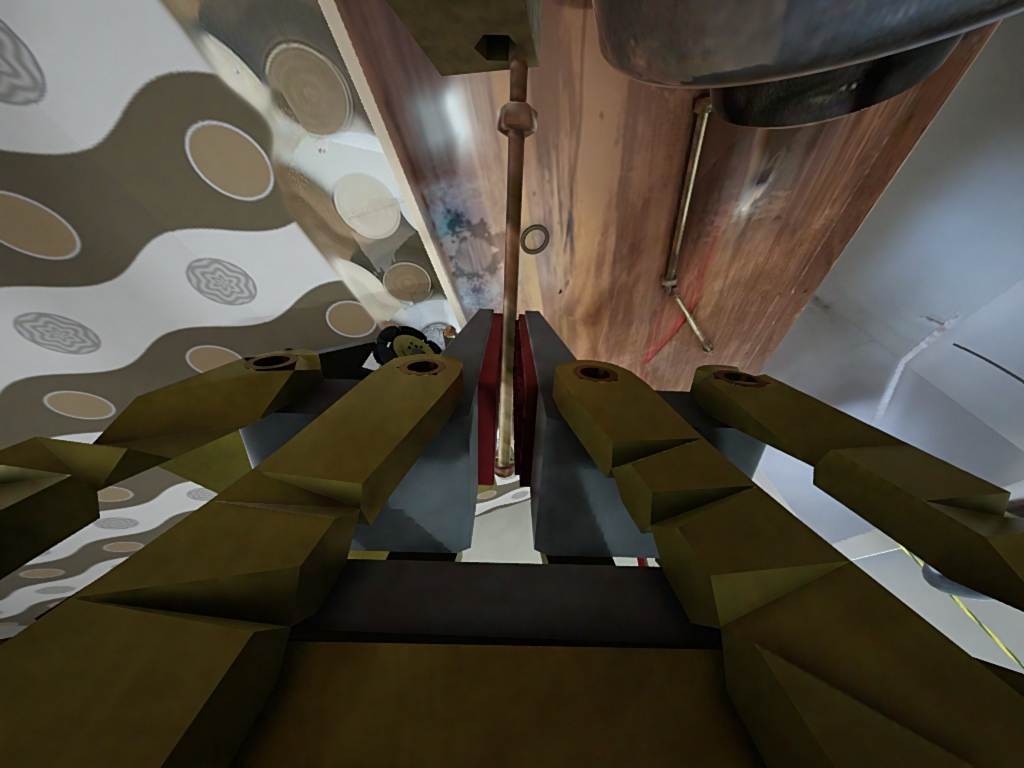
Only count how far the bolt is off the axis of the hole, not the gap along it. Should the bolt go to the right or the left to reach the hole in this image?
The left
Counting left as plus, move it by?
5.7 mm
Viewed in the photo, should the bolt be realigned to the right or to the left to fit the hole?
Left
